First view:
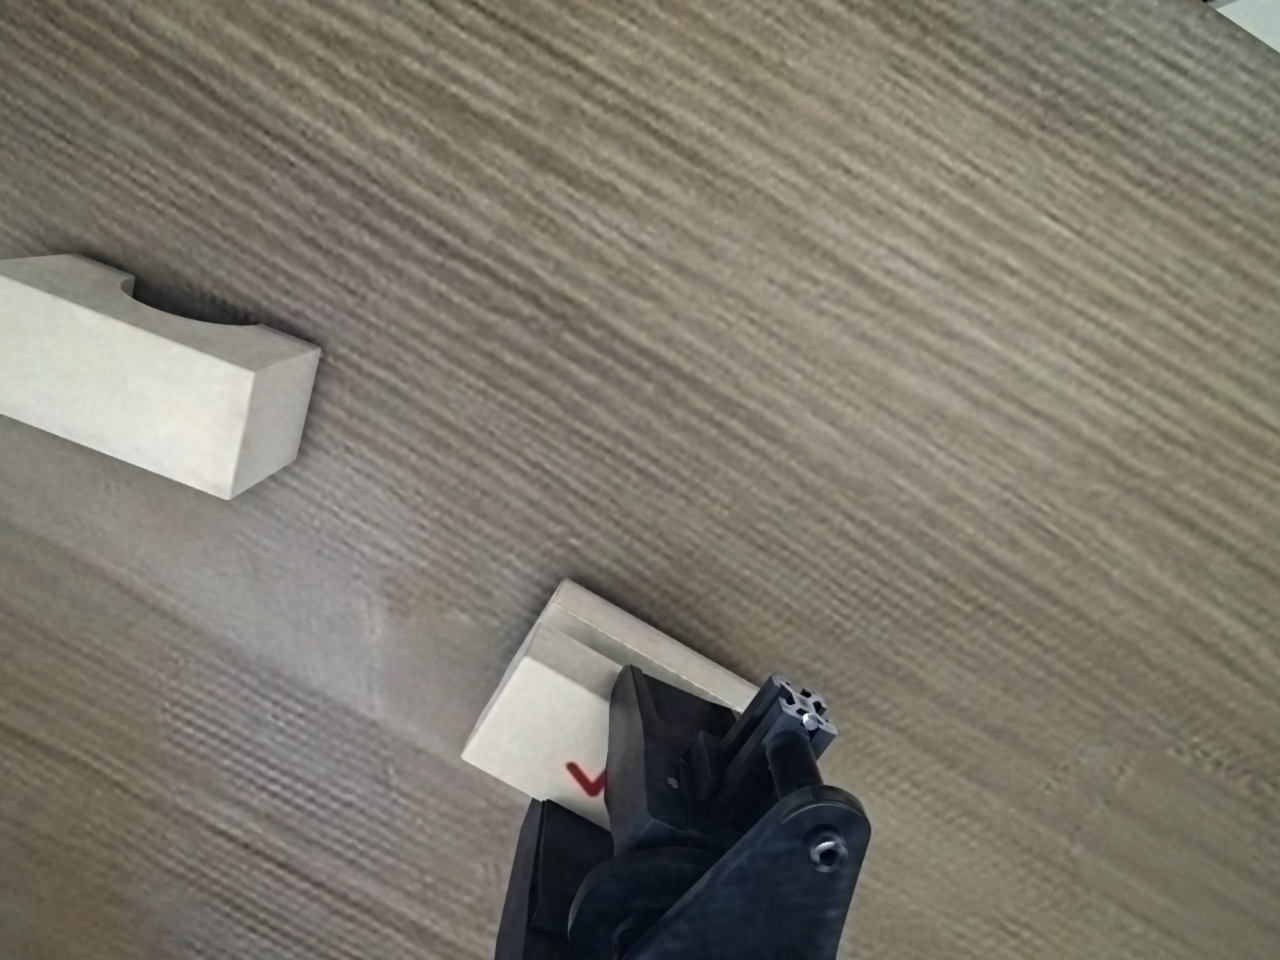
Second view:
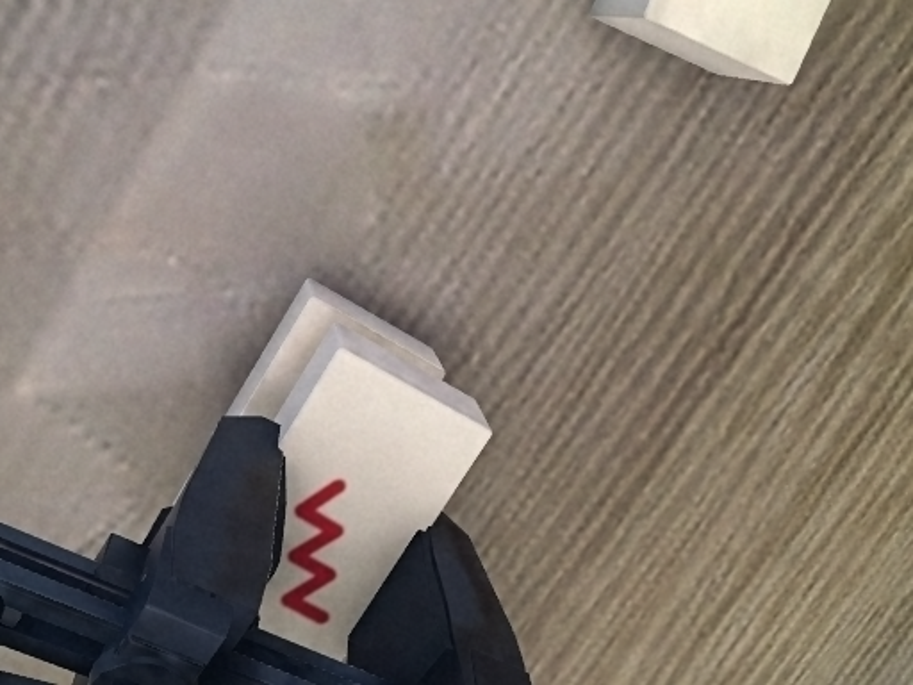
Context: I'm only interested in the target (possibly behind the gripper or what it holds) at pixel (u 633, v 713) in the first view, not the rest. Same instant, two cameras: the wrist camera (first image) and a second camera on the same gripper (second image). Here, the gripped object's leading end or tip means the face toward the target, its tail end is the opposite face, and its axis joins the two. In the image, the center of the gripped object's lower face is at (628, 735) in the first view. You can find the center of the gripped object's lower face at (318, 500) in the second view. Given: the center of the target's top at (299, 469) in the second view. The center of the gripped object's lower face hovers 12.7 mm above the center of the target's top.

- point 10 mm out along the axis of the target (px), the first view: (627, 739)
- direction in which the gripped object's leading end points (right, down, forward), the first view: [0.11, -0.33, 0.94]
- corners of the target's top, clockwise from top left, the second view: (310, 293), (451, 371), (289, 629), (146, 568)
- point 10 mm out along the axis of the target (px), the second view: (302, 492)
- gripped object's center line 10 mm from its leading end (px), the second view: (321, 526)
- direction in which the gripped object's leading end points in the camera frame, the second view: [-0.17, -0.30, 0.94]
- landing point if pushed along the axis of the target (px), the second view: (314, 470)
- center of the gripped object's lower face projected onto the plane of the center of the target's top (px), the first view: (635, 703)
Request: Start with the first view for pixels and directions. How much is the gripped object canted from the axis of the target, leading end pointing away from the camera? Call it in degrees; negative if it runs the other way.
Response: -1
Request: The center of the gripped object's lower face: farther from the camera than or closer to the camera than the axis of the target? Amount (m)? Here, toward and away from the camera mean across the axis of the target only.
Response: 0.0028 m closer
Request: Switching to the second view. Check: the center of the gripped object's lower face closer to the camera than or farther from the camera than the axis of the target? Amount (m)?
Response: 0.0007 m farther
